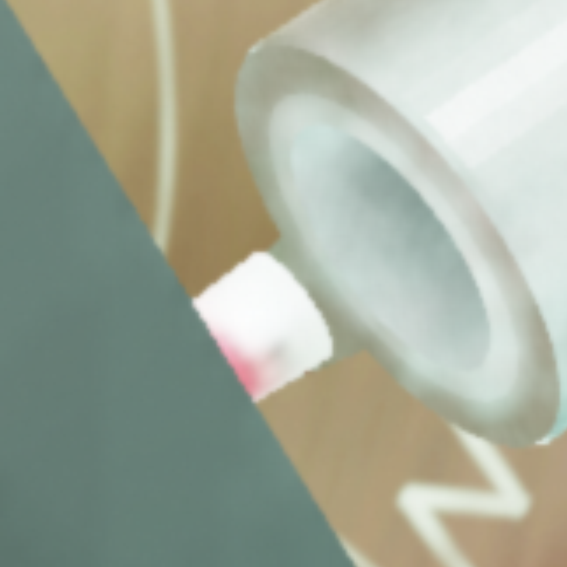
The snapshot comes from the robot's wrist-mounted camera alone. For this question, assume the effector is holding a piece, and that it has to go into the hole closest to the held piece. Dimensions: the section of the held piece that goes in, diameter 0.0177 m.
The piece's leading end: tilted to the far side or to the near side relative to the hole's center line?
near side

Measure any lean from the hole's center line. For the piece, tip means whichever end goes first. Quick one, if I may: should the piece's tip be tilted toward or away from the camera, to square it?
Away

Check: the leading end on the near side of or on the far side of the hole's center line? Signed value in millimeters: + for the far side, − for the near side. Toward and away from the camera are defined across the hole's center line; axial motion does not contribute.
4

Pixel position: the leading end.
(292, 305)

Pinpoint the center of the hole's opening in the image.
(387, 248)

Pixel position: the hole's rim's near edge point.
(436, 214)

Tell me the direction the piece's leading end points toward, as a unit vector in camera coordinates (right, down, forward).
[0.83, -0.55, 0.11]

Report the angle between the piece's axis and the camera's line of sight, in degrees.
74 deg

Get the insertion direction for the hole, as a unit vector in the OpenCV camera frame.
[0.82, -0.54, 0.16]

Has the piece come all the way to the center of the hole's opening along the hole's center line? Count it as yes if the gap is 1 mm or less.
no

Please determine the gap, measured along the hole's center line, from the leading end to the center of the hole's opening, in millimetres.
6 mm

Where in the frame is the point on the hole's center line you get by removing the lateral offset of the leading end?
(315, 298)

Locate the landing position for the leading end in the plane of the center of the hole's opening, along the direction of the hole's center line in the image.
(362, 256)
